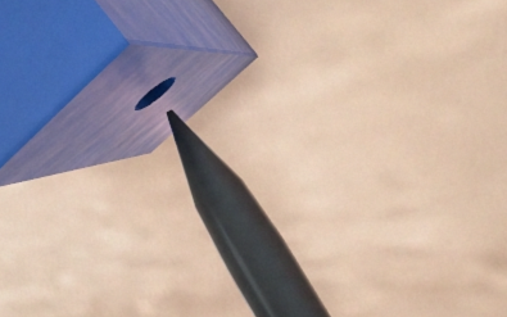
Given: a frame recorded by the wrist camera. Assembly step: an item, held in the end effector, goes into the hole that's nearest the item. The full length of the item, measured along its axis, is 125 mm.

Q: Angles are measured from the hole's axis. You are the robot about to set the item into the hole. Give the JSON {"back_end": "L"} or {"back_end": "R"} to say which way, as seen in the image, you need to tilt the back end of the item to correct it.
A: {"back_end": "R"}
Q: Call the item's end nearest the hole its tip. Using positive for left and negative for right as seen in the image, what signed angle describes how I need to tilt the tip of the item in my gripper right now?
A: 7°
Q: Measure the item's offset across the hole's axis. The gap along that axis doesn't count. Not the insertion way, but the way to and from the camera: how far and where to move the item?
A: 1.6 mm closer to the camera
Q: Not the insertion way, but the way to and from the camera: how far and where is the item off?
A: 1.6 mm too far from the camera
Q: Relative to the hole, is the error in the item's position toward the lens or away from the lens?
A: Away from the lens
